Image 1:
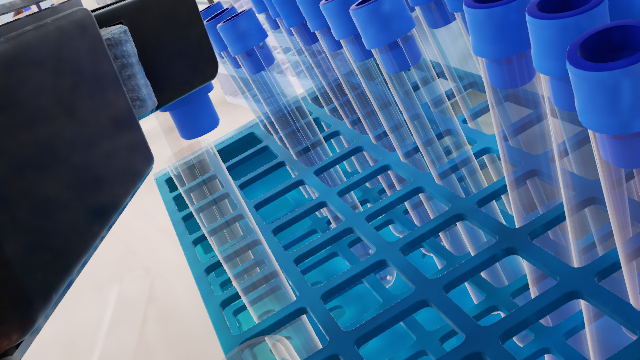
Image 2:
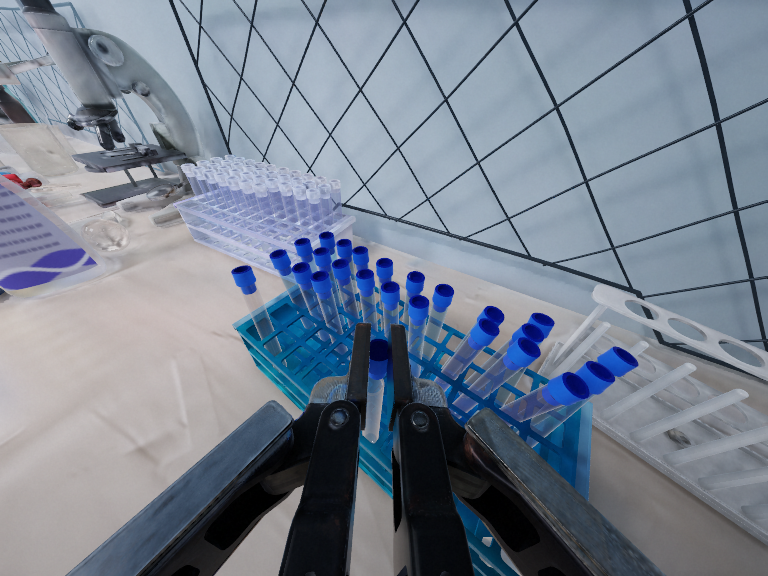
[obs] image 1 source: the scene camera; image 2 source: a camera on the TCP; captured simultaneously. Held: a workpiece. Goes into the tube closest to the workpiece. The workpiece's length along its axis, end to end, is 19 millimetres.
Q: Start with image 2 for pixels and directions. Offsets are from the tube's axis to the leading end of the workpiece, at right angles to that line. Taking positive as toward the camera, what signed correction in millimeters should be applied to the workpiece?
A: +5.0 mm
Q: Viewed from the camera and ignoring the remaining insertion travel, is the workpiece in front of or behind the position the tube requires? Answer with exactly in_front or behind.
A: behind
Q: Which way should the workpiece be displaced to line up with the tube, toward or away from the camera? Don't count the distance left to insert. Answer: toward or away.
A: toward
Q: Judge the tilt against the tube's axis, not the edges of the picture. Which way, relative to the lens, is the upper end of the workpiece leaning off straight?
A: Away from the lens
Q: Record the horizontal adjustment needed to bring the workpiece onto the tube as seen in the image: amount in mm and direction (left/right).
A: 1.8 mm left
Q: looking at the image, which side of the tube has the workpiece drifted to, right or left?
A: right
